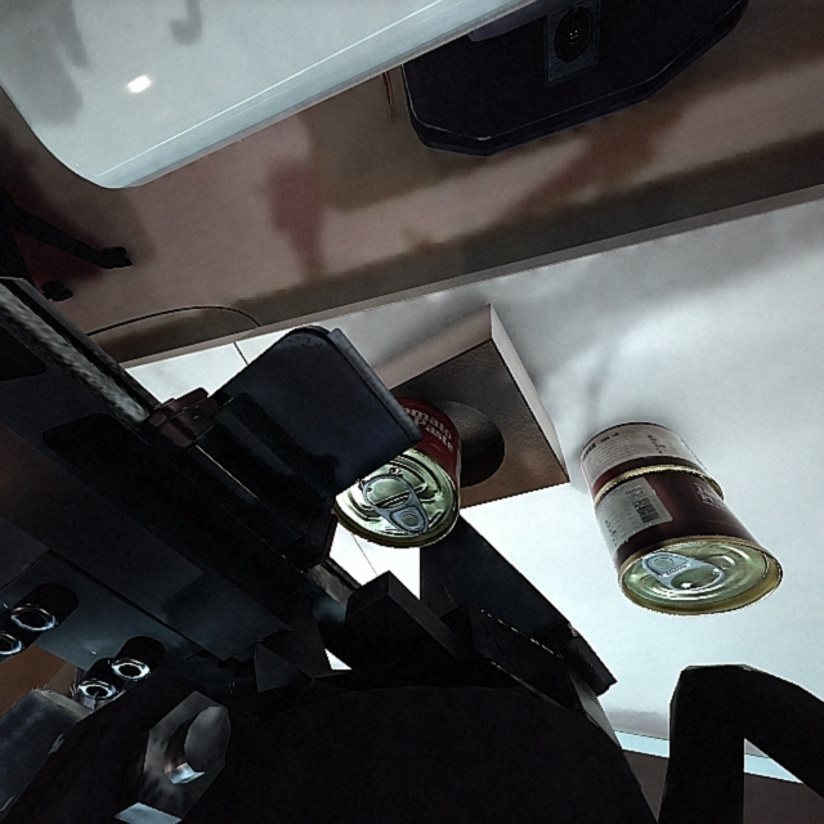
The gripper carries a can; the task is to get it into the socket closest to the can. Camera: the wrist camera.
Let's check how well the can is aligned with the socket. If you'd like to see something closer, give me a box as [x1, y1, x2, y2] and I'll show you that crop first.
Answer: [220, 280, 530, 590]
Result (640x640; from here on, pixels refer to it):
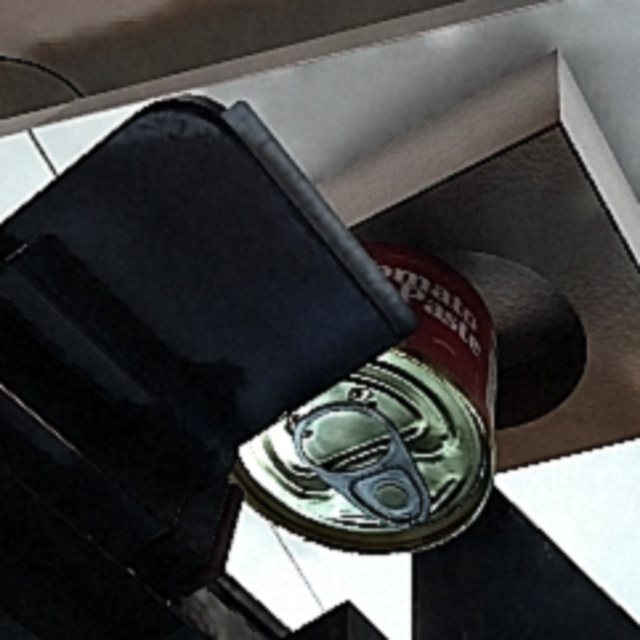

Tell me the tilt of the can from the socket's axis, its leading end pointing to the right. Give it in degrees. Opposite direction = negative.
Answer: 0

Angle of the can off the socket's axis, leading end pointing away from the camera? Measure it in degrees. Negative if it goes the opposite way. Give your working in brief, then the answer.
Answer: If it were straight, the can would be seen about 43° from end-on
It's seen about 37° from end-on
Its rear end leans 43 - 37 = 6° nearer to the camera, so its leading end points further from the camera
Answer: 6

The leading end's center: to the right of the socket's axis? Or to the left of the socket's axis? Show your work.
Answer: Leading end at (384,338), socket at (463,350)
Gap along the axis ≈ 3.9 mm
Pushed straight in, it lands at (388,327)
Its miss has a component of 78.7 px to the left
Scale that way ≈ 4.18 px/mm
Offset = 78.7 / 4.18 = 18.8 mm
Answer: Left

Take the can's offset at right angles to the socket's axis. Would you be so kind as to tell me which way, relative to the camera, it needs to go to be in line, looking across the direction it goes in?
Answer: Away from the camera

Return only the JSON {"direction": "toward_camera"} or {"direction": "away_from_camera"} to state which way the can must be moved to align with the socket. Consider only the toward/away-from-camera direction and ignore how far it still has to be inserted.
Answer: {"direction": "away_from_camera"}
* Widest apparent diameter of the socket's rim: 240 px
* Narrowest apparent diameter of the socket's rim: 177 px
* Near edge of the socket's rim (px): (490,254)
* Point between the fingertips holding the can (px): (370,371)
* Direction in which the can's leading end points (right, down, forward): [0.17, -0.48, 0.86]
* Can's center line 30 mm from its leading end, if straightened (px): (353,437)
